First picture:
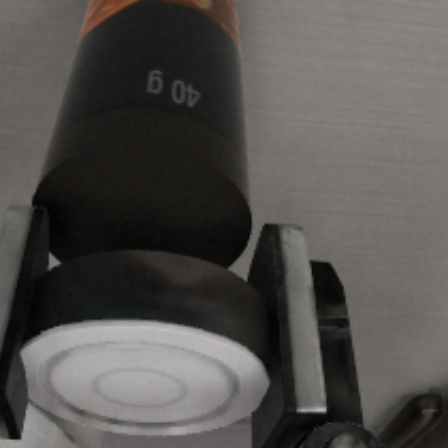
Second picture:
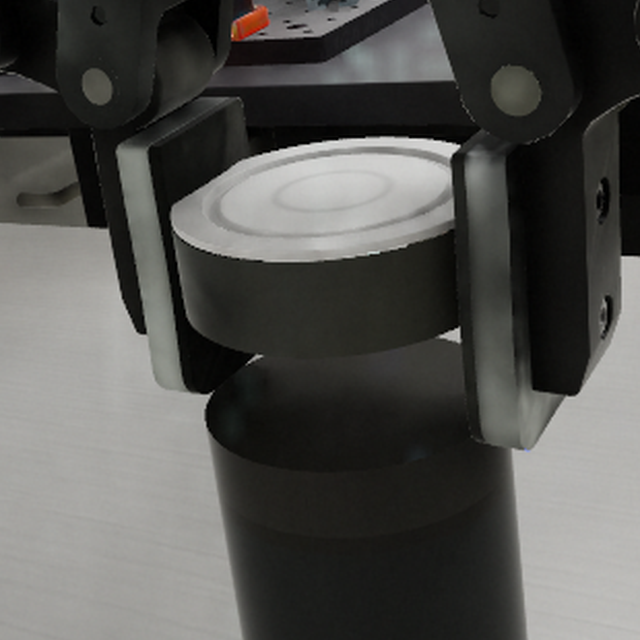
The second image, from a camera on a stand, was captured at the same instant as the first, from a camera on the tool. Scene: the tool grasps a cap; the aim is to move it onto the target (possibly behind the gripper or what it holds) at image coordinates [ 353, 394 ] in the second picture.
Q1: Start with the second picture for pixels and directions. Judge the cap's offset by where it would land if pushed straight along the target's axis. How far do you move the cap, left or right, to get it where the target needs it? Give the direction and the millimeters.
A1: 0.7 mm left

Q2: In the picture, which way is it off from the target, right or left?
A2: right

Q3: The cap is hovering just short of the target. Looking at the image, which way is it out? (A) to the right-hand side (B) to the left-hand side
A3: A

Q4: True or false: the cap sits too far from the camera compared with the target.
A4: False

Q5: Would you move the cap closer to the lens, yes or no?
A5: No
